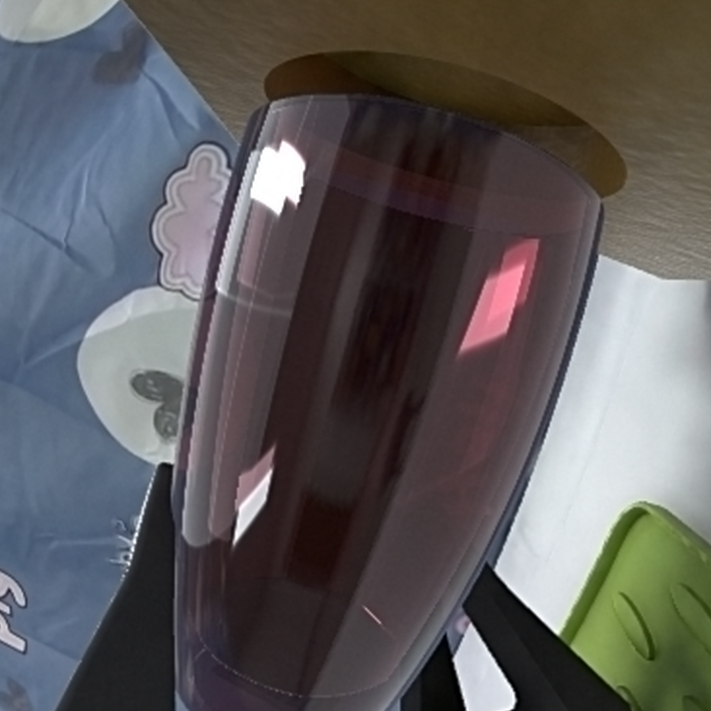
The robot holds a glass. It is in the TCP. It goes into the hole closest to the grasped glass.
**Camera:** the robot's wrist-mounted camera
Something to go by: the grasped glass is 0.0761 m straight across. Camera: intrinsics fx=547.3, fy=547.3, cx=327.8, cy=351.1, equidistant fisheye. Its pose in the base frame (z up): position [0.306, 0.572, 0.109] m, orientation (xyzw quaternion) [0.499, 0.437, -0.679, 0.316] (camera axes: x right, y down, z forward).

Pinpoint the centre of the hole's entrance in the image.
(443, 139)
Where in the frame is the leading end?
(423, 178)
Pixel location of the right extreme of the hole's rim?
(612, 194)
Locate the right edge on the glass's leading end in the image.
(592, 230)
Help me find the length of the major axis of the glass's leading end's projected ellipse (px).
369 px
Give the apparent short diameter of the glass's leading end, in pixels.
112 px
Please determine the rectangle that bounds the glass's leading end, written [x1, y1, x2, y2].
[247, 92, 603, 237]
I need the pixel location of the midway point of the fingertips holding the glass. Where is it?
(301, 497)
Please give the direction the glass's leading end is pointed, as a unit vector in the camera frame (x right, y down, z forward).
[0.26, -0.96, -0.06]
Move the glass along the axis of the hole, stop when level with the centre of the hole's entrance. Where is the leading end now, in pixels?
(434, 138)
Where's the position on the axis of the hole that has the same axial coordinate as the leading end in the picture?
(432, 179)
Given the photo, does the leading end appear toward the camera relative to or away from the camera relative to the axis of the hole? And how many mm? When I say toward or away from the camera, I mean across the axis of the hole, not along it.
away, 0.8 mm
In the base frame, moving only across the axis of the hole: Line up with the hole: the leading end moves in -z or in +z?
-z
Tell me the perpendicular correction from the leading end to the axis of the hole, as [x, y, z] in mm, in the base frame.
[0.4, 0.7, -1.9]
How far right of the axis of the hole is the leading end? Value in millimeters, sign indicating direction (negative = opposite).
-1.9
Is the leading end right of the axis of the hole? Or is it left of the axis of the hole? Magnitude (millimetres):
left, 1.9 mm
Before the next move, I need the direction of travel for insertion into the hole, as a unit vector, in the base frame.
[-0.85, 0.52, 0.00]
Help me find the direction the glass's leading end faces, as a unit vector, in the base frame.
[-0.89, 0.46, 0.01]
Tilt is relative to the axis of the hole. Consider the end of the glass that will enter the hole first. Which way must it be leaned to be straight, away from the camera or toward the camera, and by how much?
Toward the camera, 3.9°
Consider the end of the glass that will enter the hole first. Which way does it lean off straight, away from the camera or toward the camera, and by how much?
Away from the camera, 3.9°
